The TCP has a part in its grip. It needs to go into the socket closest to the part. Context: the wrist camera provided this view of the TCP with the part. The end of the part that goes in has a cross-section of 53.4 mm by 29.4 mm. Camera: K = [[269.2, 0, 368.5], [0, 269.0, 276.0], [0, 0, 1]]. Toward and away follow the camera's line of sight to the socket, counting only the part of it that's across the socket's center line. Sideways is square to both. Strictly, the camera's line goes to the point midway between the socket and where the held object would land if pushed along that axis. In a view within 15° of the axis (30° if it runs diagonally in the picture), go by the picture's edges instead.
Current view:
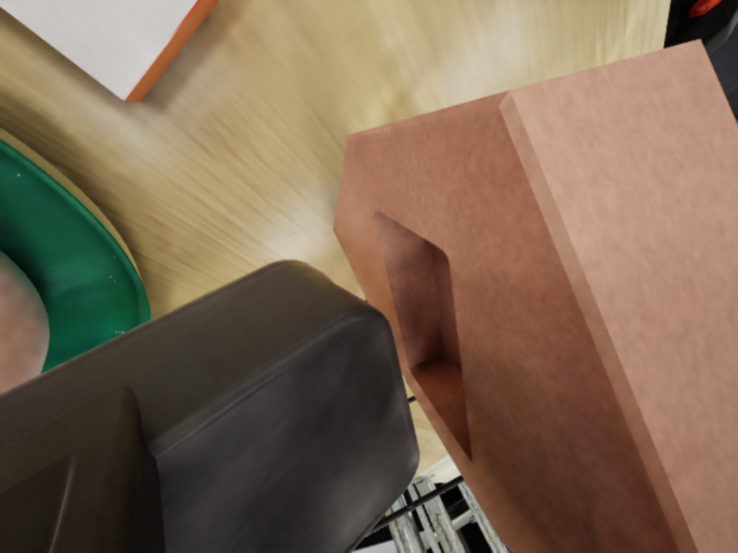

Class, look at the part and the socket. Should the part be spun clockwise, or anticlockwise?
anticlockwise
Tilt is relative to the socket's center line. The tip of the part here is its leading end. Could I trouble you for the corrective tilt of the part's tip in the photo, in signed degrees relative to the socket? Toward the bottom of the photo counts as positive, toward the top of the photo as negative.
+13°
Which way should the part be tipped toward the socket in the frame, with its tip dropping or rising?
dropping
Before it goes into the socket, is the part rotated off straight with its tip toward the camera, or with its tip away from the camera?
It's rotated with its tip away from the camera.
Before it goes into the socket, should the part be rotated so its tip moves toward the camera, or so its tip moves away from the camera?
It should be rotated so its tip moves toward the camera.
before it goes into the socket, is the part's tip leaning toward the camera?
no
